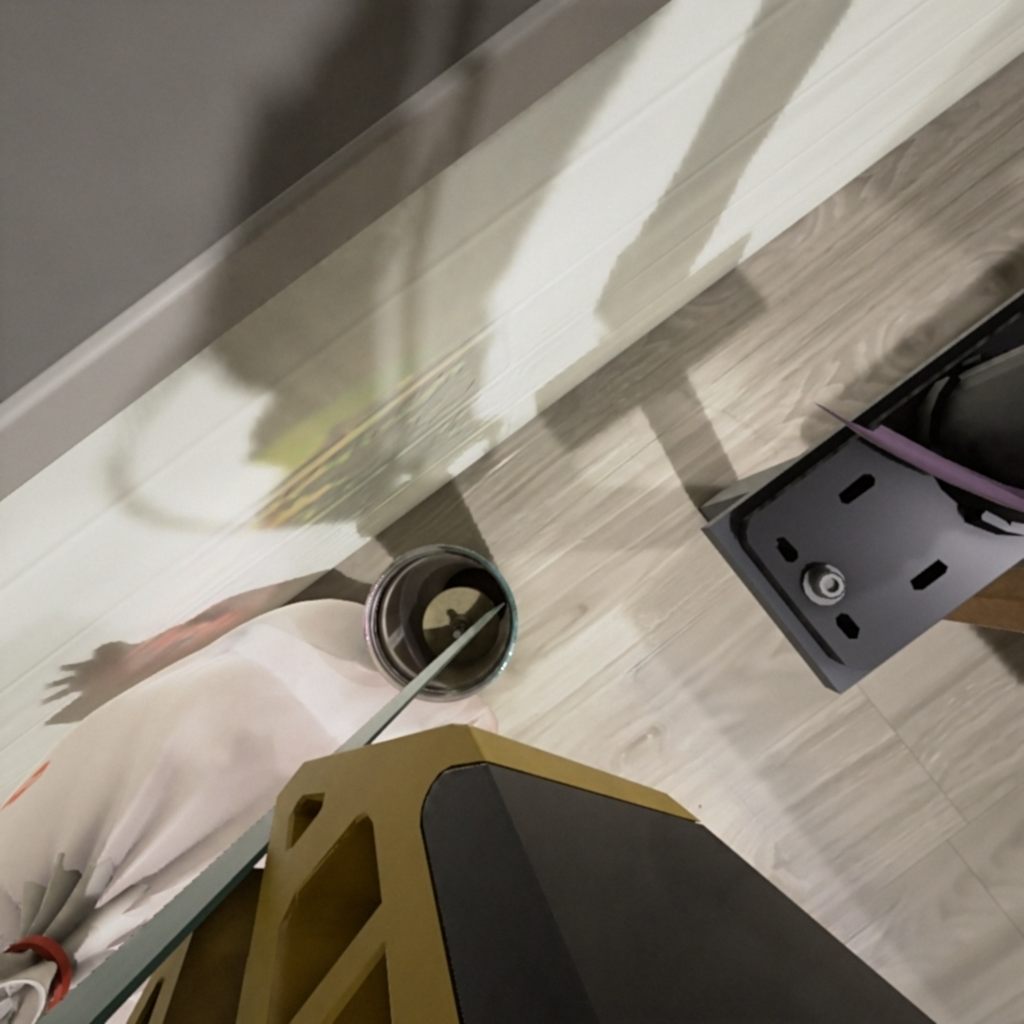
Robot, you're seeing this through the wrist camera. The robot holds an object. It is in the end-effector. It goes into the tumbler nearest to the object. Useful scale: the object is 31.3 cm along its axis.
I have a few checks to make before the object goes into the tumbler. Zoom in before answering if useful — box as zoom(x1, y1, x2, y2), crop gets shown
zoom(300, 380, 720, 800)
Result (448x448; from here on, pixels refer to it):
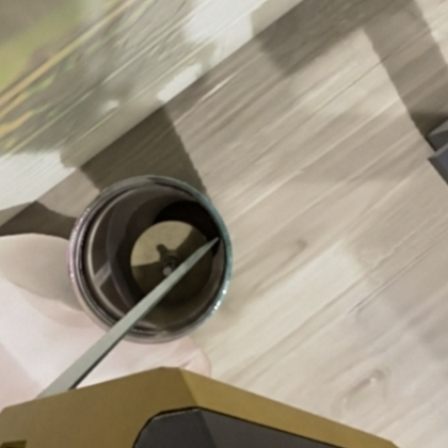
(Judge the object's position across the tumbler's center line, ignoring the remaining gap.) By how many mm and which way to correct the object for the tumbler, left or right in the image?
34 mm left
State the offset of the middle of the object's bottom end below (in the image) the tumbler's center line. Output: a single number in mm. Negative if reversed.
-10
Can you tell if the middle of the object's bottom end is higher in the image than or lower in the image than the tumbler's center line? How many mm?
Higher, 10 mm
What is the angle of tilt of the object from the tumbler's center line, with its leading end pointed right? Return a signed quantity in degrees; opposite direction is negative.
1
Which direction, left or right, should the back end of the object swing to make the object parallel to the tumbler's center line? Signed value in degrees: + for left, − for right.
-1
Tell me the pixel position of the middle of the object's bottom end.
(209, 242)
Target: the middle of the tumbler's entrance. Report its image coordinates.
(148, 259)
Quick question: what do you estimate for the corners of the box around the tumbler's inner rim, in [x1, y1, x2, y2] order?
[71, 180, 227, 340]
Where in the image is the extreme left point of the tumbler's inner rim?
(70, 258)
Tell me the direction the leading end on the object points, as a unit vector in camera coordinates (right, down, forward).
[0.07, 0.08, 0.99]
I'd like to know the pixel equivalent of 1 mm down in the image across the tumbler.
1.8
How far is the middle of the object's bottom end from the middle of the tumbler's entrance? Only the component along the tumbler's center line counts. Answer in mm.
Unclear from nearly end-on: probably 0 to 11 mm. A look from the side would help.
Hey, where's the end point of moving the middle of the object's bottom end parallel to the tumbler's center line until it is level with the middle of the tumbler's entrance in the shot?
(210, 242)
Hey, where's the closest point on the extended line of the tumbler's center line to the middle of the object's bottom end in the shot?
(147, 260)
